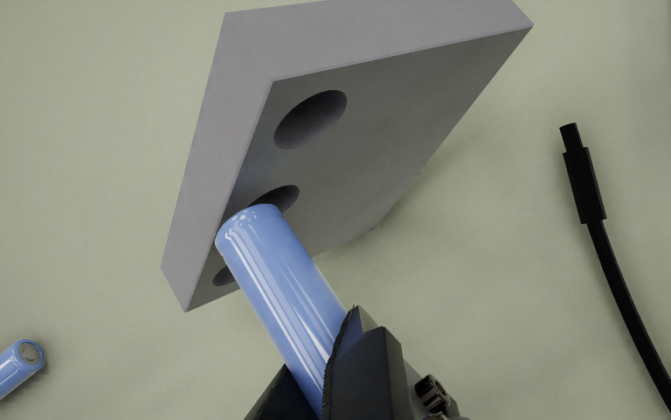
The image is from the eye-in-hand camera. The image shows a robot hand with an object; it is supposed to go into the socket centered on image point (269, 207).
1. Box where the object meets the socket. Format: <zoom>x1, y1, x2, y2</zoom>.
<zoom>100, 100, 420, 420</zoom>
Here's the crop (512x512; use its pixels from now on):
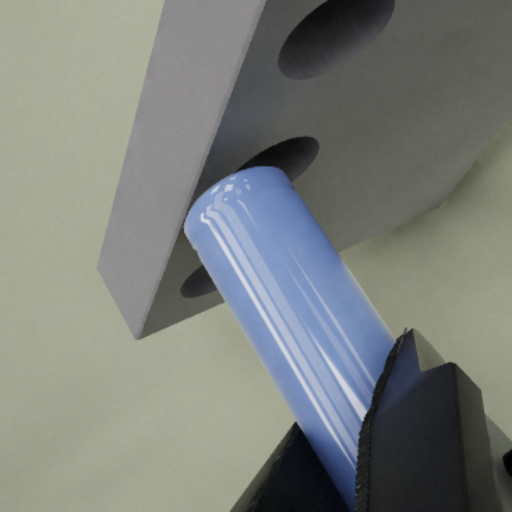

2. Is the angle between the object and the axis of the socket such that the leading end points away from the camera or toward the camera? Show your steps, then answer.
Leading end at [233, 199]
30 mm back along its center line: [333, 359]
If it were straight, that would be at [333, 363]
The difference has a component of 2.5 px toward the camera
At about 1.22 px/mm, that's 2.5 / 1.22 = 2.0 mm
Its tail end leans asin(2.0 / 30) = 4° that way, so its leading end points away from the camera
Answer: away

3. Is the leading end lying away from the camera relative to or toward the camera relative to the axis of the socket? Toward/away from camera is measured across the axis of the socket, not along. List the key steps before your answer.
Leading end at [233, 199], socket at [270, 172]
Gap along the axis ≈ 5.8 mm
Pushed straight in, it lands at [215, 170]
Its miss has a component of 30.3 px toward the camera
Scale that way ≈ 2.36 px/mm
Offset = 30.3 / 2.36 = 12.8 mm
Answer: toward
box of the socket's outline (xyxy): [220, 136, 319, 206]
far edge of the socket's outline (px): [280, 190]
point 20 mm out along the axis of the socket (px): [331, 267]
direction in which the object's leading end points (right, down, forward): [-0.54, -0.76, 0.37]
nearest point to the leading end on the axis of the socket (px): [287, 199]
